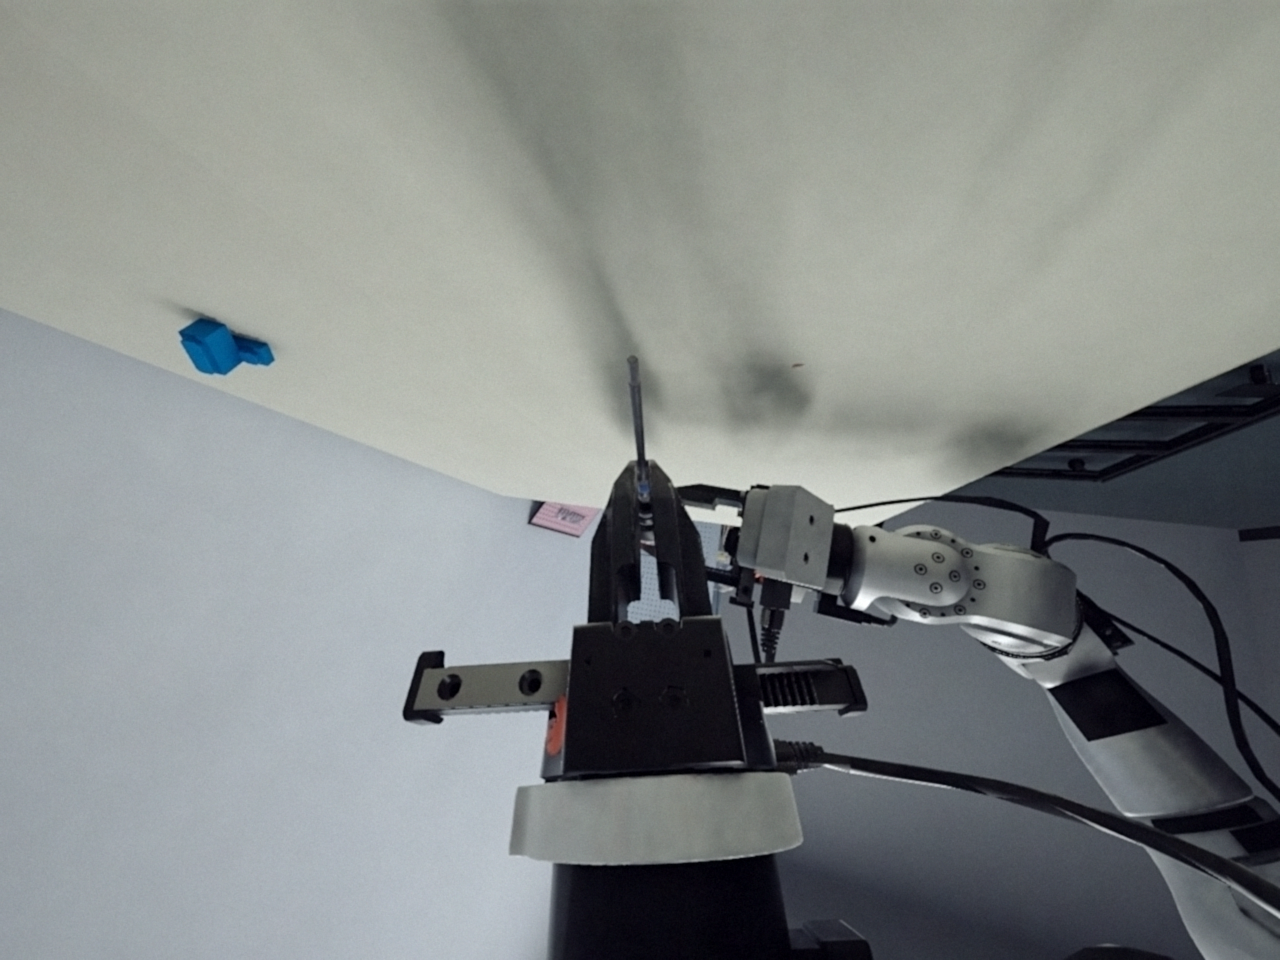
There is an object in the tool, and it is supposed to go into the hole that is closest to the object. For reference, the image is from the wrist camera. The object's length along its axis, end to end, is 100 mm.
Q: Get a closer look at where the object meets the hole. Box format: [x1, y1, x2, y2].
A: [590, 440, 690, 540]
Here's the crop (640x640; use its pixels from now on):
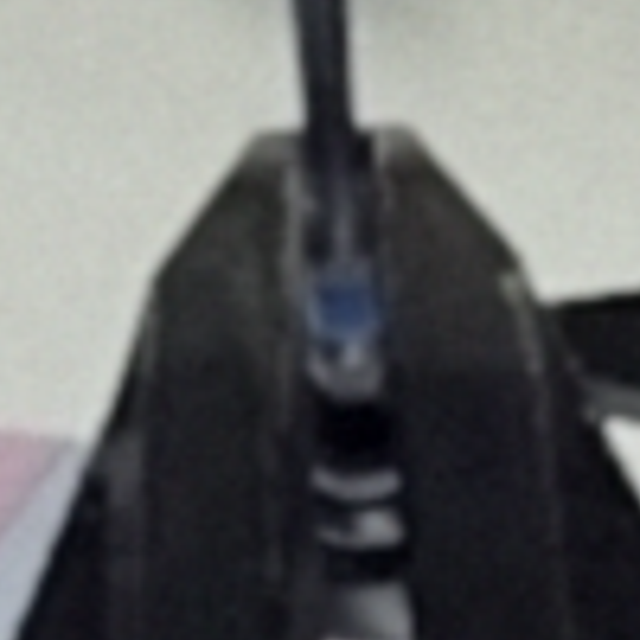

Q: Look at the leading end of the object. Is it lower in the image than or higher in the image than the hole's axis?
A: higher

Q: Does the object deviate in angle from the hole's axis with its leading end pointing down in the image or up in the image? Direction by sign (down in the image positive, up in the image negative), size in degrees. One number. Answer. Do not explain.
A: 13

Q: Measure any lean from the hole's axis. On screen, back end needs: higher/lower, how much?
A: Lower, 13°

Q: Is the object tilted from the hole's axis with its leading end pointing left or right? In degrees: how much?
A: right, 1°

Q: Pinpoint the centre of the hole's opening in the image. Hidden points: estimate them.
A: [356, 416]

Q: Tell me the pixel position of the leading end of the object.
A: [350, 357]

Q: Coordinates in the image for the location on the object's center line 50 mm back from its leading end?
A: [323, 56]

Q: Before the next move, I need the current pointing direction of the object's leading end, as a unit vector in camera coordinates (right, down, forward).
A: [0.04, 0.39, 0.92]

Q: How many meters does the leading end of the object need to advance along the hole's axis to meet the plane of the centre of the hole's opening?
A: Unclear from nearly end-on: about 0.000 to 0.011 m. A side view would settle it.

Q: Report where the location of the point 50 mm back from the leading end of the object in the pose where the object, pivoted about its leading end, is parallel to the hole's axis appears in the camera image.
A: [334, 237]

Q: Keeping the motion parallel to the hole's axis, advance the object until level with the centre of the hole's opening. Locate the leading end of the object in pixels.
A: [351, 362]

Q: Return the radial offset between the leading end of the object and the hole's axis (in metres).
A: 0.004 m

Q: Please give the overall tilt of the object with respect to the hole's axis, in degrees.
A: 13°
